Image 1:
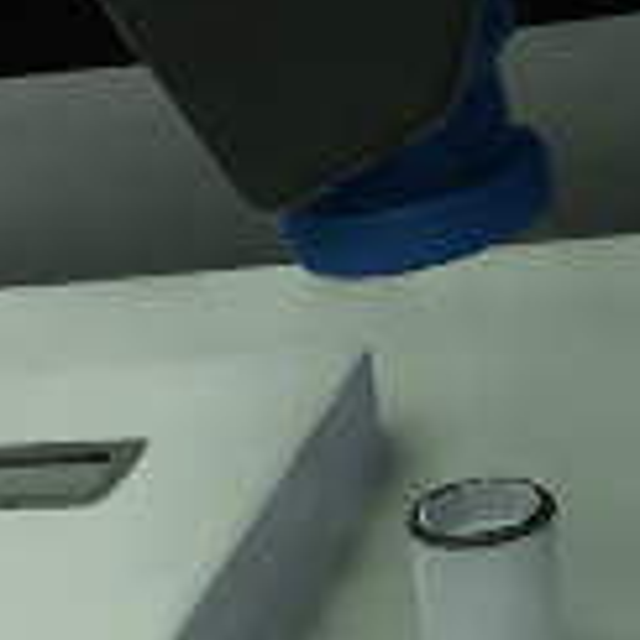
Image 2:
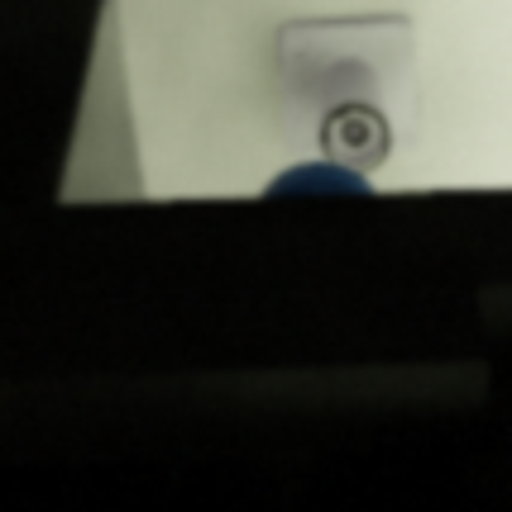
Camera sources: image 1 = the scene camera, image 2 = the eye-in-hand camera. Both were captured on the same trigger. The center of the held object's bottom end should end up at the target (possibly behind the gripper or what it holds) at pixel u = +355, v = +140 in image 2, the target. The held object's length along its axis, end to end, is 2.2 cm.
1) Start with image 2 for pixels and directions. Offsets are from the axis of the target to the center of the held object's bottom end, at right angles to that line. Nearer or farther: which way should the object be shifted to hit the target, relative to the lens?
Nearer
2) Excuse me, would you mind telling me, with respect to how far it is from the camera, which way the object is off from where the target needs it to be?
Too far from the camera
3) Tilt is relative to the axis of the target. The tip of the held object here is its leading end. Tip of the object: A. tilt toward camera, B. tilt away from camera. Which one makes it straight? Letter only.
B
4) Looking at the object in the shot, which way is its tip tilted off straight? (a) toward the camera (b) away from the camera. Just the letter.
a
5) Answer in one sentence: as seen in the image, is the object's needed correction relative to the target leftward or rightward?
Its needed correction is rightward.
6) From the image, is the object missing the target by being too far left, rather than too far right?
Yes
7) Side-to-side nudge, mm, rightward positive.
5 mm
